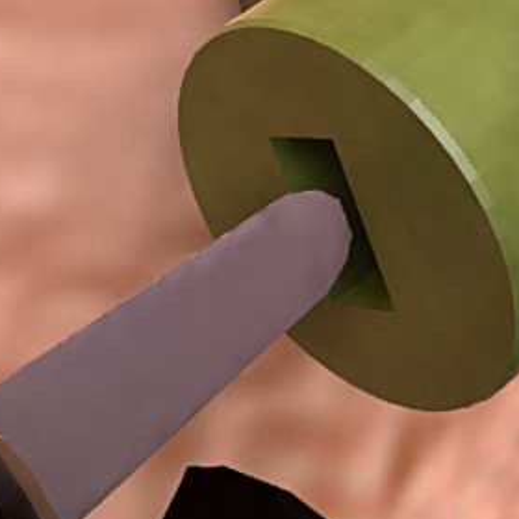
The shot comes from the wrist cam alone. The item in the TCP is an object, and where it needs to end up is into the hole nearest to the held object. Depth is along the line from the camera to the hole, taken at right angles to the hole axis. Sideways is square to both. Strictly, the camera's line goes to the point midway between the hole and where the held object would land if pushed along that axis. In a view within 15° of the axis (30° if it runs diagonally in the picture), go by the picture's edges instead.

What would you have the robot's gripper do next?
Tilt the object's tail end 5.6 deg nearer to the camera, pivoting on its leading end. Twist it 5.8 deg clockwise, as seen from its tail end. Move the object 5 mm further from the camera. Then push it straight in.

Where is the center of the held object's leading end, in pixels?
(346, 213)

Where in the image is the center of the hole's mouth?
(332, 224)

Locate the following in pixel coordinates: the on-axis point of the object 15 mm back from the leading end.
(156, 353)

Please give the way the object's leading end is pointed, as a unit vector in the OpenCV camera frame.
[0.79, -0.52, 0.32]

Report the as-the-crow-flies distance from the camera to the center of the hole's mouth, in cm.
10.9 cm

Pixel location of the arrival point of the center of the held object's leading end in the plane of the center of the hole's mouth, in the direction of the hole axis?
(370, 195)
